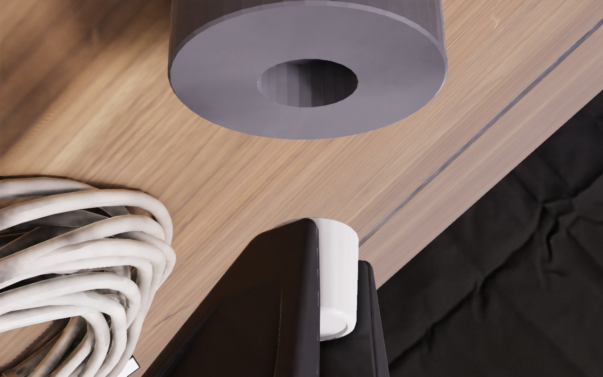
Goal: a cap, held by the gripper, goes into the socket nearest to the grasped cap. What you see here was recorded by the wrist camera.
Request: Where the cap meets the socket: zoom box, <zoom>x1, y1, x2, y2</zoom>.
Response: <zoom>150, 20, 460, 330</zoom>
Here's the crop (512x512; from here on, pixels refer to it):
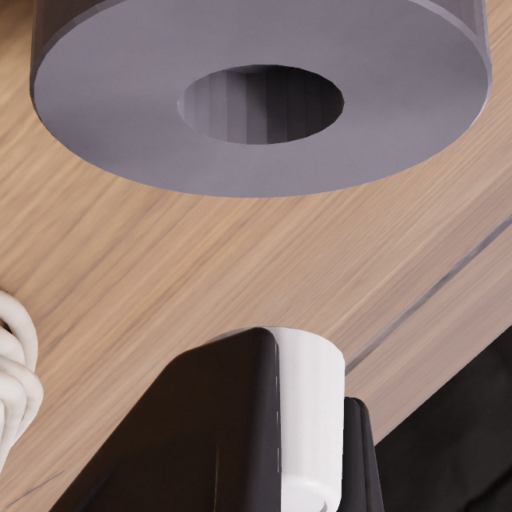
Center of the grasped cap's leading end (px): (267, 362)
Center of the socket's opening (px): (260, 107)
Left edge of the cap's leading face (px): (190, 363)
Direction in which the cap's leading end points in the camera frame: [-0.01, -0.84, 0.54]
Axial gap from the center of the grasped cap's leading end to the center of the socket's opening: 31.0 mm
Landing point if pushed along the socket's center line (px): (261, 113)
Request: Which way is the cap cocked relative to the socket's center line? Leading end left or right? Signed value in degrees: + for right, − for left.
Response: 0
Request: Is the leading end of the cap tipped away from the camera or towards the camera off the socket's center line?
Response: Away
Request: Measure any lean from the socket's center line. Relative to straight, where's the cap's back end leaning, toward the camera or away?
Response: It's leaning toward the camera.
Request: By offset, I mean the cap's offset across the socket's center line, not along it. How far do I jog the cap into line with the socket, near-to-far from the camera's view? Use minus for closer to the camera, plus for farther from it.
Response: -1.6 mm
